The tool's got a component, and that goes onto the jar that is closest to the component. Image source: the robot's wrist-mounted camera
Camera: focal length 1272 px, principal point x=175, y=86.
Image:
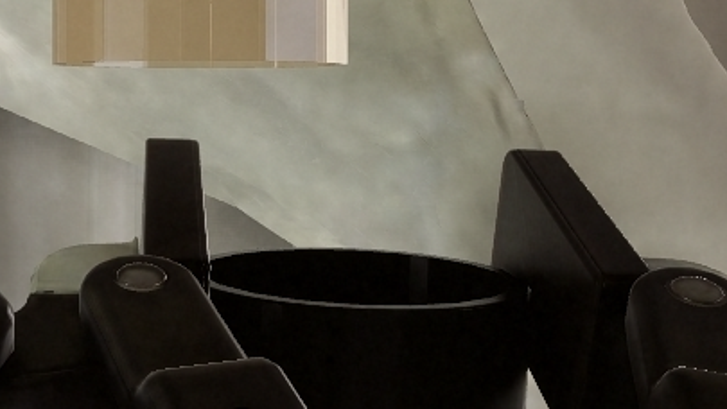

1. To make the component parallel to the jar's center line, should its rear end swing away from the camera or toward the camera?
Toward
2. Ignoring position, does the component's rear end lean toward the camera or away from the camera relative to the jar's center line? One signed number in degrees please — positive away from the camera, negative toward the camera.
2
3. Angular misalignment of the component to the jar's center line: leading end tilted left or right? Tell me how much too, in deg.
1 degree right
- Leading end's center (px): x=353, y=273
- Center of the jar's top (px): x=197, y=66
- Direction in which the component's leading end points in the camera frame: [0.02, -1.00, -0.03]
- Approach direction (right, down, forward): [0.01, -1.00, 0.00]
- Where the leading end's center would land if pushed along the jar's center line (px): x=355, y=68
